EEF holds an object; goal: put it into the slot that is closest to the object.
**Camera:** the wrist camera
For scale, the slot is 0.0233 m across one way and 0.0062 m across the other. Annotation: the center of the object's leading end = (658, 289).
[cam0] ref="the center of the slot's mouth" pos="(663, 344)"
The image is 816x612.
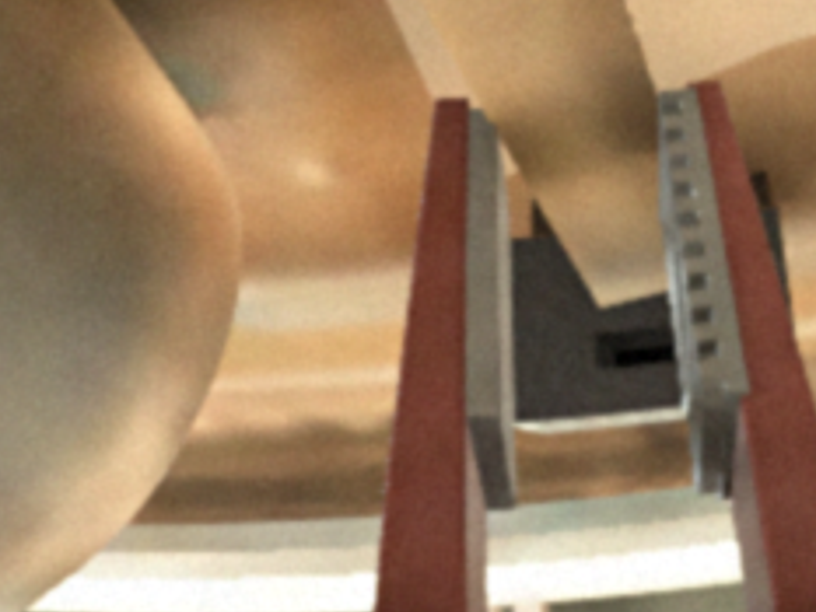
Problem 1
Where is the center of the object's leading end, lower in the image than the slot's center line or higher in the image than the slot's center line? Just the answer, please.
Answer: higher
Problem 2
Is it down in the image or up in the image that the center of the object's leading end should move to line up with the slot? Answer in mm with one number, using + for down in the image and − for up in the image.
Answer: 5.2
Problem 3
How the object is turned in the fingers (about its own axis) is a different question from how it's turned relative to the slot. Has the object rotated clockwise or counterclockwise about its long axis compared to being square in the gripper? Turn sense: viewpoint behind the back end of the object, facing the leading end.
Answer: counterclockwise
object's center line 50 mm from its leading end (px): (589, 139)
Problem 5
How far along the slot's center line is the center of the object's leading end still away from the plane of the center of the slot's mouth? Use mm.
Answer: Hard to tell from nearly end-on: about 18 to 41 mm. A look from the side would help.
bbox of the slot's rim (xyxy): [593, 318, 733, 369]
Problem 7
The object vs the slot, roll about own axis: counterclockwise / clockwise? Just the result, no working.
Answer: counterclockwise
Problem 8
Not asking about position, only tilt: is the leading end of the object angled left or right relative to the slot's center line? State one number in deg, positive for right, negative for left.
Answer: 4.5
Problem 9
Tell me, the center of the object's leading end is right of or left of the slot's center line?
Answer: right
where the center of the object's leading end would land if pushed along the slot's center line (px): (672, 313)
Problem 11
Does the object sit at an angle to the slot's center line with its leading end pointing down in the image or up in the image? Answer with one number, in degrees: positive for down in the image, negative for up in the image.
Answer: 11.5
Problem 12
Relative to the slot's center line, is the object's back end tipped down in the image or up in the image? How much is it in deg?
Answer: up, 11.5°
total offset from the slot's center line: 5.5 mm
